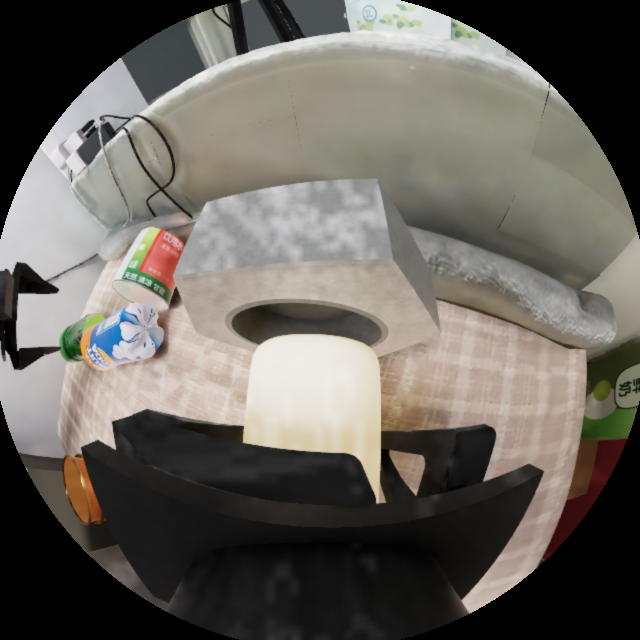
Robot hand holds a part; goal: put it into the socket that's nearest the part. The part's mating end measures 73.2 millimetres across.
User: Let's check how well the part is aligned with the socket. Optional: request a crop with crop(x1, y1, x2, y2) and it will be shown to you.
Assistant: crop(110, 210, 420, 520)
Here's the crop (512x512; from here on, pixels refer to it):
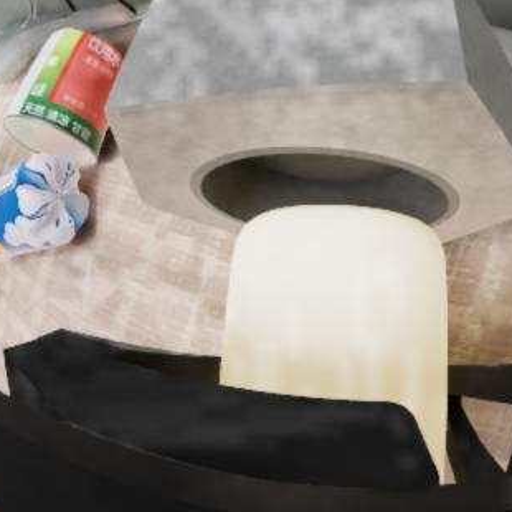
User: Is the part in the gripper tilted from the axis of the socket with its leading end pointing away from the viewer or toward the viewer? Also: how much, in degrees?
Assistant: 2° away
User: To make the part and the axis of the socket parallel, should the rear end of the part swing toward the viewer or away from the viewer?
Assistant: Away
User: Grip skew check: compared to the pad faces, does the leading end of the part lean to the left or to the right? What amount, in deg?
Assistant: 2° left
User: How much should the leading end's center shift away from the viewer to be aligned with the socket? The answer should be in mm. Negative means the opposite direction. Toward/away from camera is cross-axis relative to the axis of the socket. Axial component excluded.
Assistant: -15.3
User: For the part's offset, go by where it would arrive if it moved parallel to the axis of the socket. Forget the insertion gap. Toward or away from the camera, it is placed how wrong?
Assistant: Too far away from the camera
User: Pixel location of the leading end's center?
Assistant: [340, 234]
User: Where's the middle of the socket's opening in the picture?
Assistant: [323, 208]
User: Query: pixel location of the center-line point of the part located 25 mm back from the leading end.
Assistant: [337, 304]
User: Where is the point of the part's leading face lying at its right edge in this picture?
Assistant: [430, 238]
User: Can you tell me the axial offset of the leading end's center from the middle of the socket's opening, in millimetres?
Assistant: 4.3
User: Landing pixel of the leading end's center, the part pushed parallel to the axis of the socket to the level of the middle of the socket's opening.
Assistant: [341, 222]
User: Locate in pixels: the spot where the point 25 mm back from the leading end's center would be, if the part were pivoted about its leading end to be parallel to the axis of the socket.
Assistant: [336, 304]
